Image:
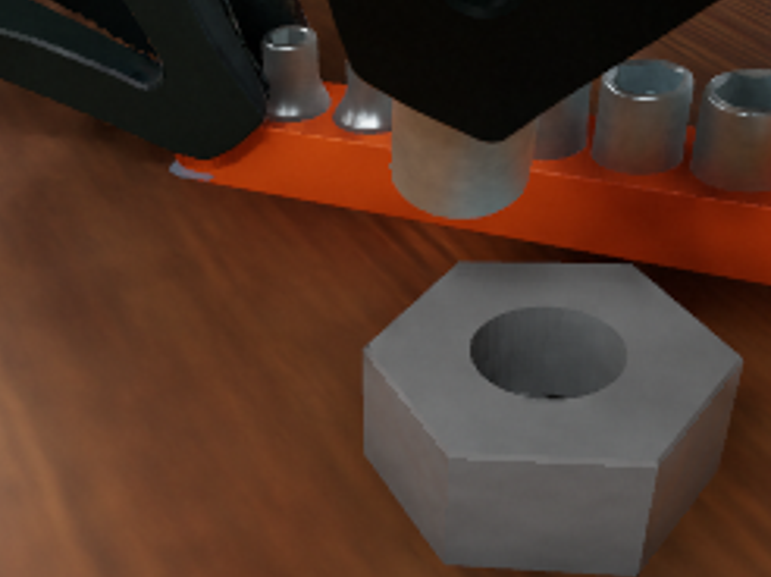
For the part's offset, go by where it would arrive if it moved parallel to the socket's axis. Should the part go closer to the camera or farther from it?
Closer
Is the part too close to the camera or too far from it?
Too far
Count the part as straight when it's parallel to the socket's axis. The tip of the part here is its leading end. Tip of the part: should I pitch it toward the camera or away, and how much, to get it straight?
Toward, 16°
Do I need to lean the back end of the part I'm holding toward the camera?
No.
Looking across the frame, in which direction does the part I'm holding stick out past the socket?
To the left.
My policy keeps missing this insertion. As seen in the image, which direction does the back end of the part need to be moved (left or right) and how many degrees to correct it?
Left, 4 degrees
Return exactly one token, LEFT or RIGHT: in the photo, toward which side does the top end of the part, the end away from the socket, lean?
RIGHT
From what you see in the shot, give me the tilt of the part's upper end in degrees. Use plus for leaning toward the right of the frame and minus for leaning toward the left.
4°
